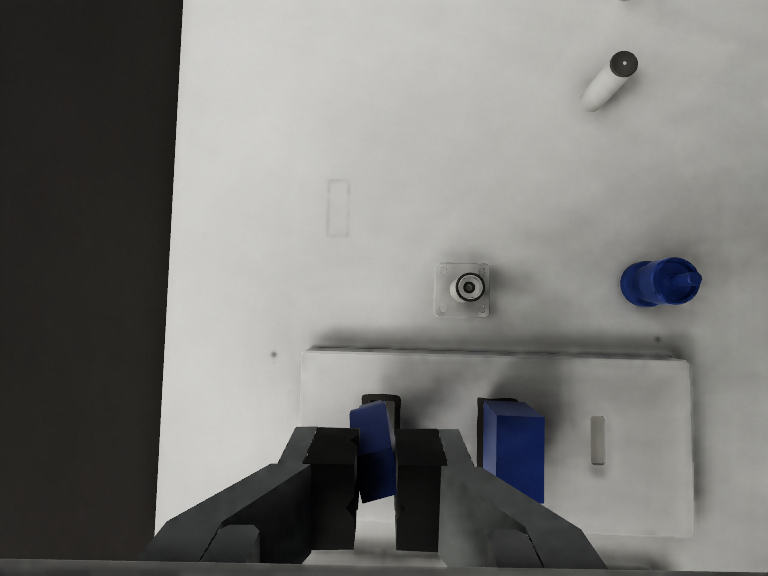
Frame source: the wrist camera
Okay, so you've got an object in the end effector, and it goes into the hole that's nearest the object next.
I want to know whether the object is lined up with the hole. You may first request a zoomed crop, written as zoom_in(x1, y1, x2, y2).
zoom_in(280, 360, 450, 530)
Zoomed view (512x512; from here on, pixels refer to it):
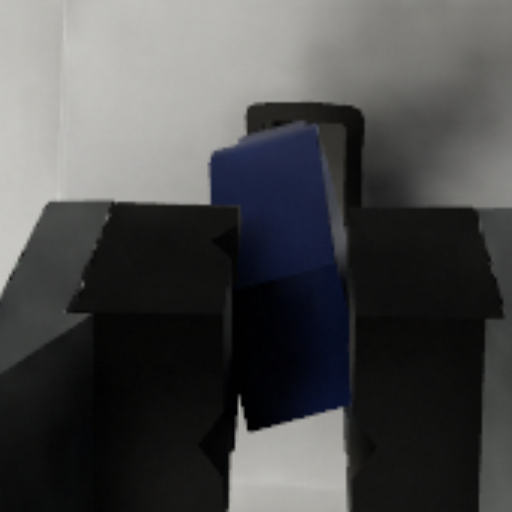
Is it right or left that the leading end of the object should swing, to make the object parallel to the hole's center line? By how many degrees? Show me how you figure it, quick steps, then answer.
Leading end at (296, 224)
20 mm back along its center line: (293, 308)
If it were straight, that would be at (277, 310)
The difference has a component of 15.4 px right
At about 12.91 px/mm, that's 15.4 / 12.91 = 1.2 mm
Its back end leans asin(1.2 / 20) = 3° that way, so its leading end points left
Answer: Right, 3 degrees
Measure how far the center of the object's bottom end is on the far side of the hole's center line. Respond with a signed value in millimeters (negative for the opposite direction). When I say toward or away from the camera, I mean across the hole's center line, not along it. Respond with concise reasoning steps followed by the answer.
Leading end at (296, 224), hole at (302, 224)
Gap along the axis ≈ 6.7 mm
Pushed straight in, it lands at (301, 202)
Its miss has a component of 20.3 px closer to the camera
Scale that way ≈ 10.03 px/mm
Offset = 20.3 / 10.03 = 2.0 mm
Answer: -2.0
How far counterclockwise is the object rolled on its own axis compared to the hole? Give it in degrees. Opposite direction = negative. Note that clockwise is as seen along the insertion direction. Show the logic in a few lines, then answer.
Across its leading end, its midline runs from (263, 233) to (330, 215)
Matched to the hole, that would run from (262, 224) to (331, 225)
So it's rolled about 16° counterclockwise
Answer: 16
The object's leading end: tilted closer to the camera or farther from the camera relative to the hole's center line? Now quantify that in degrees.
Farther, 1 degree
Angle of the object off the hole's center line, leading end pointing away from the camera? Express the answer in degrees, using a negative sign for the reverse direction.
1
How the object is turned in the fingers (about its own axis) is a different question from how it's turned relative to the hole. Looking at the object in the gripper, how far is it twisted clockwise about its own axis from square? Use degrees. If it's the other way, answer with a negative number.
-16
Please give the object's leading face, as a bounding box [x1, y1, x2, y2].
[238, 119, 355, 331]
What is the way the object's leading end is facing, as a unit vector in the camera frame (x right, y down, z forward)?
[0.00, 0.07, 1.00]
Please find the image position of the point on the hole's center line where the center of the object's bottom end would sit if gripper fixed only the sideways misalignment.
(297, 247)
